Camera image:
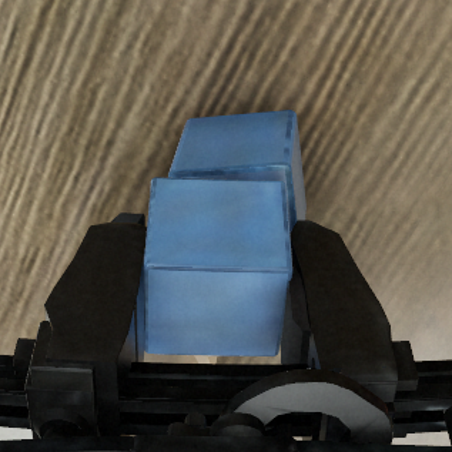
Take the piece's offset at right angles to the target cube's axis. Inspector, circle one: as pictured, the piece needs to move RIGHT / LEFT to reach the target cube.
Right

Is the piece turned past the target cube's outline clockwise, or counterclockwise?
clockwise

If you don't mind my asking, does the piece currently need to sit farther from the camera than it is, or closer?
farther

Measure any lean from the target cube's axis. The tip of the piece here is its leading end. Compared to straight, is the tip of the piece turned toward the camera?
Yes

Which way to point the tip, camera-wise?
Away from the camera.

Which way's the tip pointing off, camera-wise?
Toward the camera.

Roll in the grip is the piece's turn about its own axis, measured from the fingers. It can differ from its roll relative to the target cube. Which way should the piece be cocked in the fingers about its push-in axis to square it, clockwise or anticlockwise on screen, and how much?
anticlockwise, 1.7°

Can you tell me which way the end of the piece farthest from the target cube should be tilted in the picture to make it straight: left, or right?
Left
